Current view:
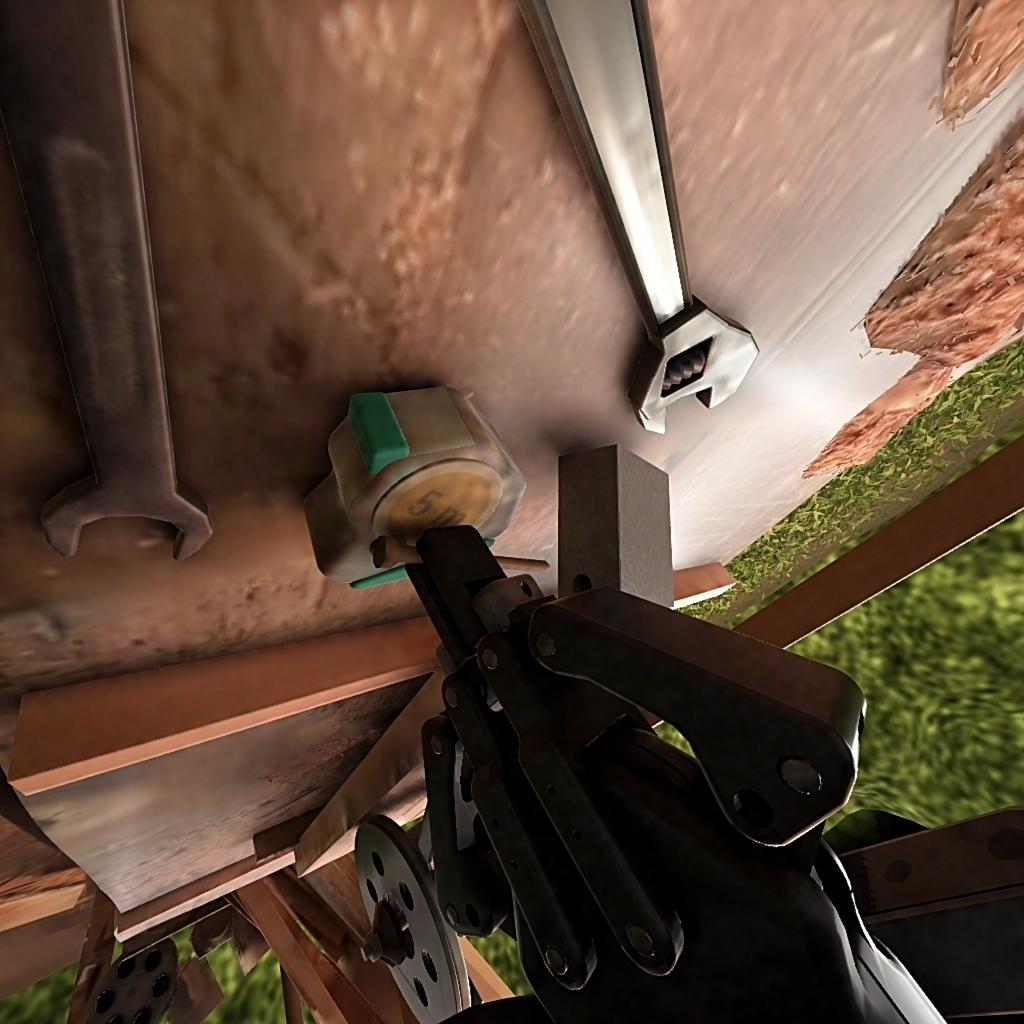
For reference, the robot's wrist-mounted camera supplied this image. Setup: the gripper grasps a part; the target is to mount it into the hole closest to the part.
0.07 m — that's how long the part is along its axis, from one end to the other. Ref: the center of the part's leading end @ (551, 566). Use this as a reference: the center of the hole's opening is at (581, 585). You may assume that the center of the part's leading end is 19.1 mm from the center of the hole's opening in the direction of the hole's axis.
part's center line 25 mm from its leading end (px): (501, 562)
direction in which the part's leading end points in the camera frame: [0.77, 0.14, 0.62]
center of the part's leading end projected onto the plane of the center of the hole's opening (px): (577, 569)
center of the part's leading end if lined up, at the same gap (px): (556, 584)
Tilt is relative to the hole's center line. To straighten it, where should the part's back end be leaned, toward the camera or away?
It should be leaned toward the camera.
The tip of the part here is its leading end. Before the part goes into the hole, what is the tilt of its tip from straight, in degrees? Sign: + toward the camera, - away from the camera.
+11°
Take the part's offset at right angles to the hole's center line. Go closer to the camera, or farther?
Closer.
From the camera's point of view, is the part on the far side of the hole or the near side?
The far side
